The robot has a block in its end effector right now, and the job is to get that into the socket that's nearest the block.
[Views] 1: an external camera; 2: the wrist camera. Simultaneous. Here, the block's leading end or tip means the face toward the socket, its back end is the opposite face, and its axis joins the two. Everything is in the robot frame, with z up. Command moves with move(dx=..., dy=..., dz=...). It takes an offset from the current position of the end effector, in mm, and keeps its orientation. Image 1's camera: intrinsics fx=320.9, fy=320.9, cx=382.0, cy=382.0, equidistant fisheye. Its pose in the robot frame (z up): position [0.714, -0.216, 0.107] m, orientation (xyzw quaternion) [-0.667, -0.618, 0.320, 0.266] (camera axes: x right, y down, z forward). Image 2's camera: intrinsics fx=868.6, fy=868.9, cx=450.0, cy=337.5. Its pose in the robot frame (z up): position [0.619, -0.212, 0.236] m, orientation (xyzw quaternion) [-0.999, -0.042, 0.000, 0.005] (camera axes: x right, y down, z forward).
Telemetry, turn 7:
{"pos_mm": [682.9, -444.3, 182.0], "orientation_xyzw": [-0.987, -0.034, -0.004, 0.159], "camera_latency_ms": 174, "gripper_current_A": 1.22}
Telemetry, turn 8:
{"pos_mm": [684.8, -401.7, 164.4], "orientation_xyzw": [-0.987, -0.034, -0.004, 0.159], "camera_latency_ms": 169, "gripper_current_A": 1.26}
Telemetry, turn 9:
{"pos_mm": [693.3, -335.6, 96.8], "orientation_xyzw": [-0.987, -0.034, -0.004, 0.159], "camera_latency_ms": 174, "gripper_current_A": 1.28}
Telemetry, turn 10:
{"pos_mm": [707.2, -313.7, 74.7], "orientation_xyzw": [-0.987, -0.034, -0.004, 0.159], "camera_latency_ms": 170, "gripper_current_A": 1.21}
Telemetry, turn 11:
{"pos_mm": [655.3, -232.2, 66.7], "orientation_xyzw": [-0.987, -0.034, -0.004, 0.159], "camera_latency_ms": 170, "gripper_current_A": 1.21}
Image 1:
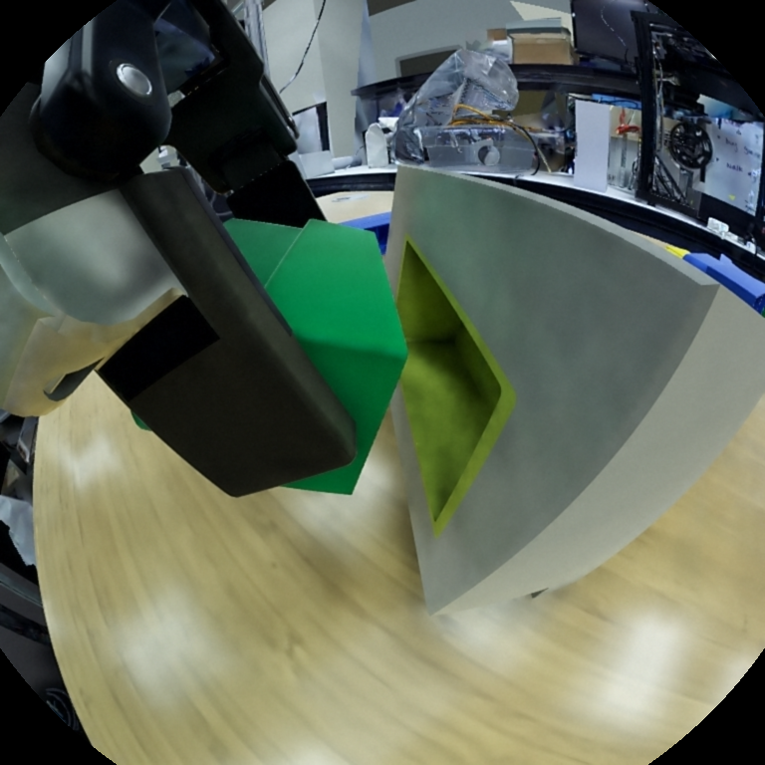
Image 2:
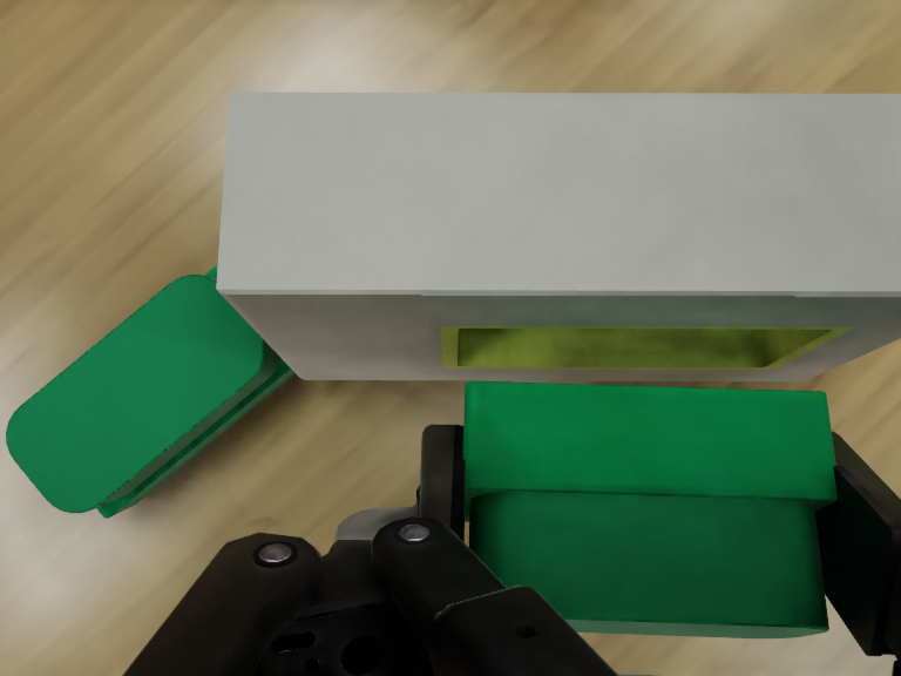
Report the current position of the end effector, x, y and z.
[655.3, -232.2, 66.7]
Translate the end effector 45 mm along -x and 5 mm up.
move(dx=-45.0, dy=0.0, dz=5.0)
